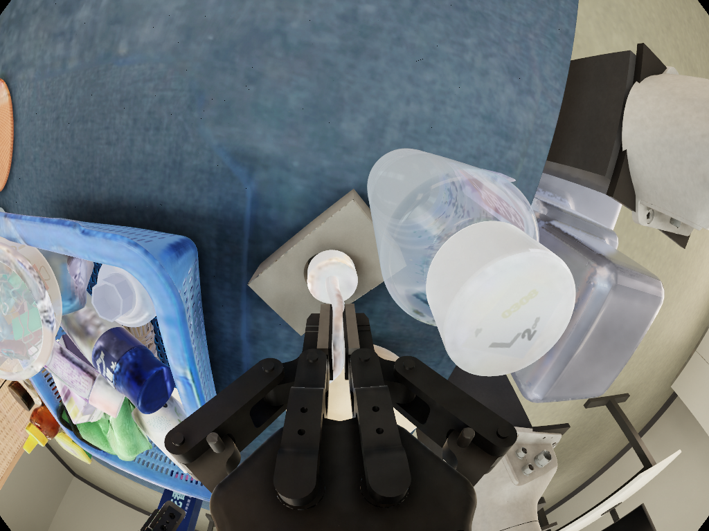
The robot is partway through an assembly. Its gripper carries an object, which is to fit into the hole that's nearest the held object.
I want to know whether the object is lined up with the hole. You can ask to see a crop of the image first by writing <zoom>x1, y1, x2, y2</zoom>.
<zoom>250, 220, 380, 350</zoom>
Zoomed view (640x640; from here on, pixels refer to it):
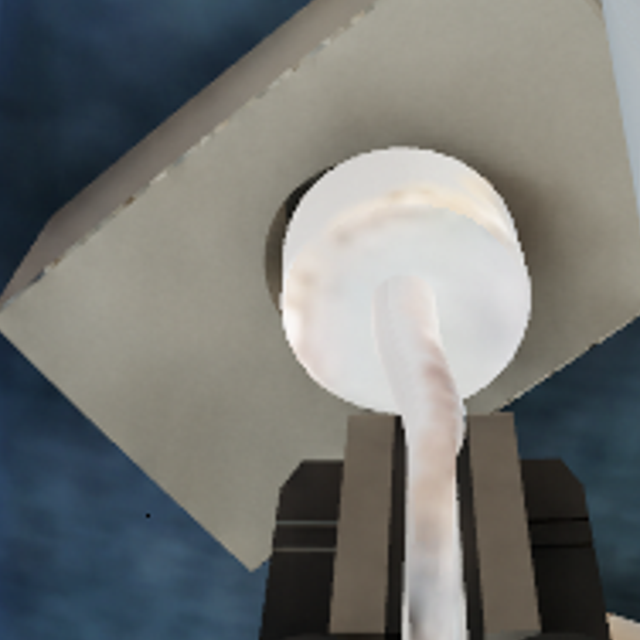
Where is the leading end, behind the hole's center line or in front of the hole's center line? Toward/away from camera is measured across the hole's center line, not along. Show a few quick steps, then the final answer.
Leading end at [400, 251], hole at [382, 268]
Gap along the axis ≈ 2.4 mm
Pushed straight in, it lands at [401, 243]
Its miss has a component of 27.8 px toward the viewer
Scale that way ≈ 6.62 px/mm
Offset = 27.8 / 6.62 = 4.2 mm
Answer: in front
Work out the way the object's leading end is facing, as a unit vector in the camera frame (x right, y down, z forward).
[-0.12, -0.42, 0.90]
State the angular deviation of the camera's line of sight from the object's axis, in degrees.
26°
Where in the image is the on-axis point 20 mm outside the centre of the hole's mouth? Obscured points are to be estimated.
[370, 341]
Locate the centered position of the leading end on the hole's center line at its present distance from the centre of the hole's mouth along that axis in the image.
[380, 276]
